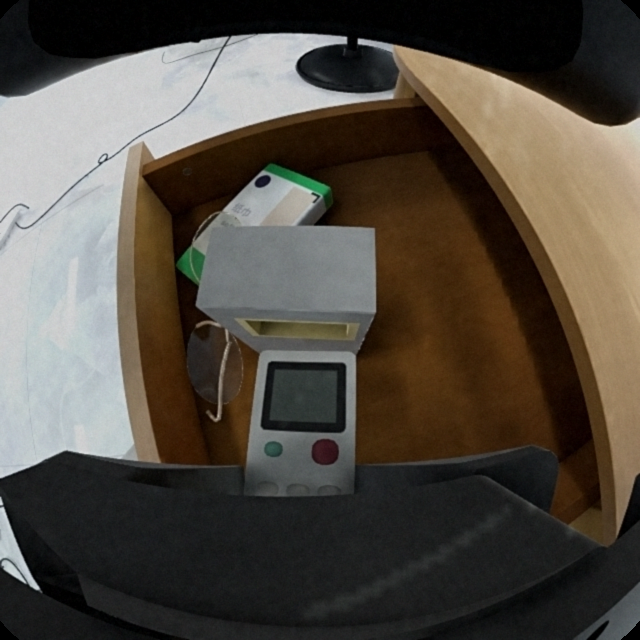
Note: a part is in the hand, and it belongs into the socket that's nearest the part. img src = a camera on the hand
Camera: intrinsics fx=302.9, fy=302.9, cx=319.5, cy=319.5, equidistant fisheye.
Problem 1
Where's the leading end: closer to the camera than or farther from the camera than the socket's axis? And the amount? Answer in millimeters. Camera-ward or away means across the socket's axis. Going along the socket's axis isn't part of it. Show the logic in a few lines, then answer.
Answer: Leading end at (309, 362), socket at (299, 330)
Gap along the axis ≈ 14.5 mm
Pushed straight in, it lands at (311, 331)
Its miss has a component of 0.1 px farther from the camera
Scale that way ≈ 0.51 px/mm
Offset = 0.1 / 0.51 = 0.2 mm
Answer: Farther, 0.2 mm
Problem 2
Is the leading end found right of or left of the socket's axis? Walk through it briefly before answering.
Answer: Leading end at (309, 362), socket at (299, 330)
Gap along the axis ≈ 14.5 mm
Pushed straight in, it lands at (311, 331)
Its miss has a component of 12.2 px right
Scale that way ≈ 2.19 px/mm
Offset = 12.2 / 2.19 = 5.6 mm
Answer: Right
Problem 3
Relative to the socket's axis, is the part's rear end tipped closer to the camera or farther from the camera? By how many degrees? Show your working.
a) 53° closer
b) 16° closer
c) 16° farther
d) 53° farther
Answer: If it were straight, the part would be seen about 82° from end-on
It's seen about 66° from end-on
Its rear end leans 82 - 66 = 16° closer to the camera, so its leading end points farther from the camera
Answer: b
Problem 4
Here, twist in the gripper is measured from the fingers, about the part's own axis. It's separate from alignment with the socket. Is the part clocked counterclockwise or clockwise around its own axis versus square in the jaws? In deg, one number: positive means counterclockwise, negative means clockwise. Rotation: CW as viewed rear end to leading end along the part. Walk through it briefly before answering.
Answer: Across its leading end, its midline runs from (266, 361) to (353, 363)
Square in the fingers, that would run from (266, 359) to (352, 365)
So it's rolled about 7° counterclockwise
Answer: 7
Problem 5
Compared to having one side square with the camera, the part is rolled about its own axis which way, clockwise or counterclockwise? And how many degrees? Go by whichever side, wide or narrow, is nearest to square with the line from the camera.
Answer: Counterclockwise, 6°
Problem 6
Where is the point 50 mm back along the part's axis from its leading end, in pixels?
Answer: (302, 476)
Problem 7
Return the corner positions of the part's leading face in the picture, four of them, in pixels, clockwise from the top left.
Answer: (261, 350), (354, 351), (352, 373), (271, 371)
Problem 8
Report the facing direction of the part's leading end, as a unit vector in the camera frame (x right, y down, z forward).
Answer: [0.04, -0.84, 0.54]
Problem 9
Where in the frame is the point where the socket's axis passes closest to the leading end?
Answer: (297, 361)
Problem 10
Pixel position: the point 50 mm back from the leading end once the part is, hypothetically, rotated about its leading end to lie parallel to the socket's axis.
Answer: (302, 473)
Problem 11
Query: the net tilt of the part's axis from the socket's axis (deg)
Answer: 17°
